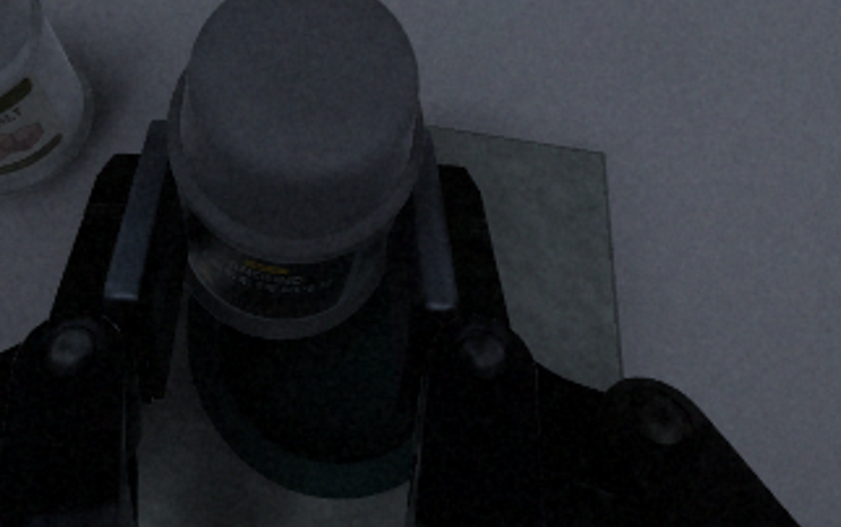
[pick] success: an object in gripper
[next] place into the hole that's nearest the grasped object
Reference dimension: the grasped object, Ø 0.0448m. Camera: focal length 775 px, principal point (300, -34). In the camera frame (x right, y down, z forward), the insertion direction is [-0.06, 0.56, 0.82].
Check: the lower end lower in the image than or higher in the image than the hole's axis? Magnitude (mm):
16.8 mm higher
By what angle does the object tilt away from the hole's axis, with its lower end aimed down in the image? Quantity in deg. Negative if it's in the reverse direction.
-1
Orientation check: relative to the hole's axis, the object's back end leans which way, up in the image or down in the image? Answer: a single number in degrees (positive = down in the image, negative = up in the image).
1
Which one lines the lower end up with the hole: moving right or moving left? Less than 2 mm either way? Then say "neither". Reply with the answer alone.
Right
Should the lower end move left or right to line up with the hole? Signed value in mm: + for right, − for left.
11.2
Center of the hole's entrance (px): (336, 318)
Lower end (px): (282, 216)
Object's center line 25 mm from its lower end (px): (288, 176)
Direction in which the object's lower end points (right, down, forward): [-0.06, 0.55, 0.83]
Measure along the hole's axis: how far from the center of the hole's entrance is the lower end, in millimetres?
Hard to tell from nearly end-on: roughly 5 to 23 mm. A look from the side would help.
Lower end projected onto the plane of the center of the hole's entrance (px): (280, 230)
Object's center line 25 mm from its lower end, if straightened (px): (288, 173)
